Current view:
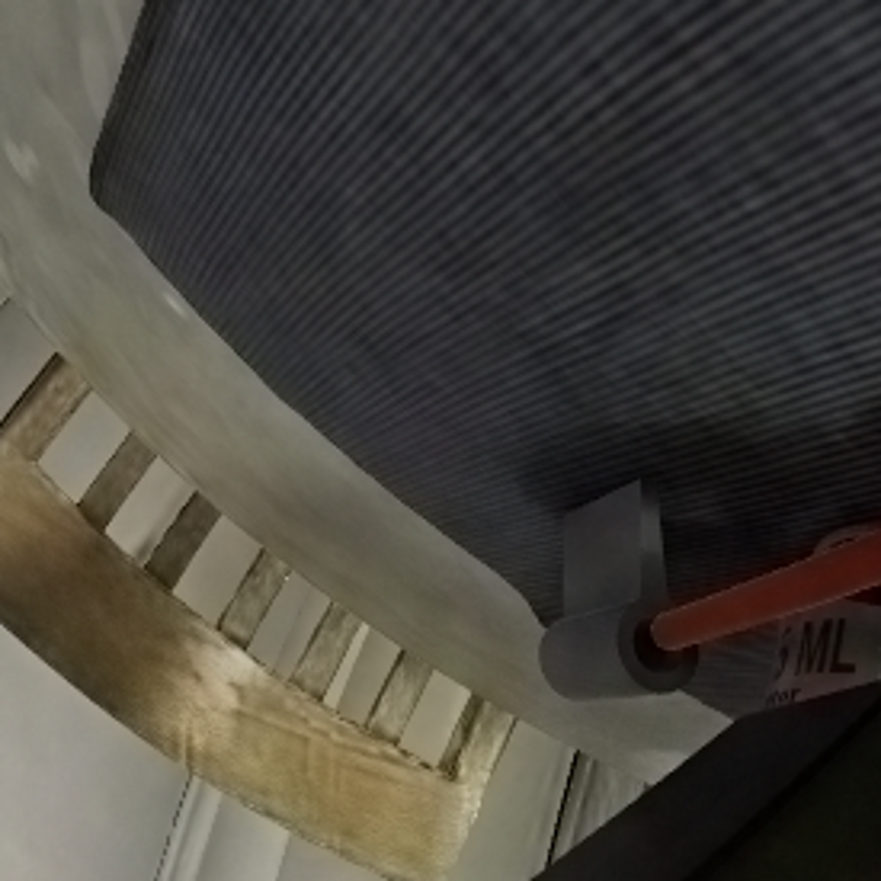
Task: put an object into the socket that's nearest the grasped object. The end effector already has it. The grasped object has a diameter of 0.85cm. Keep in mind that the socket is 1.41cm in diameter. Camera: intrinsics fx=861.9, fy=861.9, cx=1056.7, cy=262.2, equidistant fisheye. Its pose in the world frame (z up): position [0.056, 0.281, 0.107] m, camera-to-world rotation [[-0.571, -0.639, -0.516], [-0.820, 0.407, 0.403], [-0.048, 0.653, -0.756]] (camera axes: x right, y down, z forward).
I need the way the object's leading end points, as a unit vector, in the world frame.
[-0.07, 1.00, 0.01]
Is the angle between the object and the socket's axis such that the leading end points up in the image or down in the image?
Down
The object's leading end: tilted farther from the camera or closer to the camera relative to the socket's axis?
Farther
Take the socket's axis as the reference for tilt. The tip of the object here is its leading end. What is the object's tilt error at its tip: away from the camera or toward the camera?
The tip is off by 2.9° away from the camera.
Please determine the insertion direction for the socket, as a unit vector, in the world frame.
[0.00, 1.00, 0.00]
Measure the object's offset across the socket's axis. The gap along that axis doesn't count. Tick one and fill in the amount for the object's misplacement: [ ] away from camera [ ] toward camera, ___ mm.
Toward camera, 2 mm
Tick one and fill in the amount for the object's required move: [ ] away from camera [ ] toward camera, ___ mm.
Away from camera, 2 mm
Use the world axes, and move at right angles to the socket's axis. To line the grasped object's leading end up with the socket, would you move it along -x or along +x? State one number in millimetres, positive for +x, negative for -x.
-3
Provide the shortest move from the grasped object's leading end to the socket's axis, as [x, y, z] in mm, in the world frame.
[-2.8, 0.0, 0.8]
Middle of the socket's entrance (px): [658, 644]
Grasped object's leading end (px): [667, 632]
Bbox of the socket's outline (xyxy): [633, 614, 684, 674]
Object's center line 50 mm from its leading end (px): [795, 588]
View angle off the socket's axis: 32.3°
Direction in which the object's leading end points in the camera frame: [-0.78, 0.46, 0.43]
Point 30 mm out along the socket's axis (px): [733, 629]
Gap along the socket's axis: 8 mm
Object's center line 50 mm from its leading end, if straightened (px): [809, 598]
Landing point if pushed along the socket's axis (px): [650, 636]
